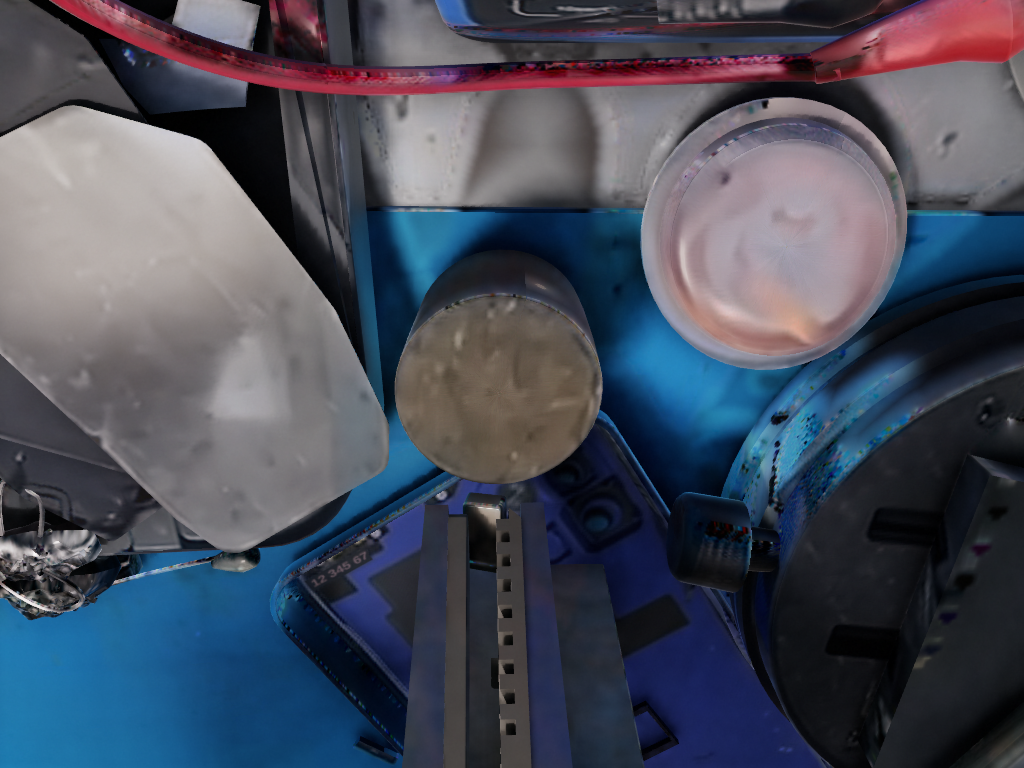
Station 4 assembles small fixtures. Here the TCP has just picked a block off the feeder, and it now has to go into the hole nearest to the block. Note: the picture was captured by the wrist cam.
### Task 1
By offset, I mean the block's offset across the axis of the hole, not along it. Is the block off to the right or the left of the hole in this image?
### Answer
The left
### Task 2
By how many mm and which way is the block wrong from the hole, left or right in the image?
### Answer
5.8 mm left
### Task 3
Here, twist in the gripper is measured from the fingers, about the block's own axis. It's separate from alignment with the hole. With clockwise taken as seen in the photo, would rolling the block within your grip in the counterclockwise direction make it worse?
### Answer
No
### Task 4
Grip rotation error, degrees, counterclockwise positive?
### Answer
-13°
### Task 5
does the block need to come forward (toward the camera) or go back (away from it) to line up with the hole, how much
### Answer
back, 1.9 mm
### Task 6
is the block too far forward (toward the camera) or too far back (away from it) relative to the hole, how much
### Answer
too far forward, 1.9 mm
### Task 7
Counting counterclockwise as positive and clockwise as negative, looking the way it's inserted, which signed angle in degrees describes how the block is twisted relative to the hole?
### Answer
-13°
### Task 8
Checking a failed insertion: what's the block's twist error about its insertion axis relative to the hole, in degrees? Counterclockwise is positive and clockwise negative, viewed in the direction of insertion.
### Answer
-13°
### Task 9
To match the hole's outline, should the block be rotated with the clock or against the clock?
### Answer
against
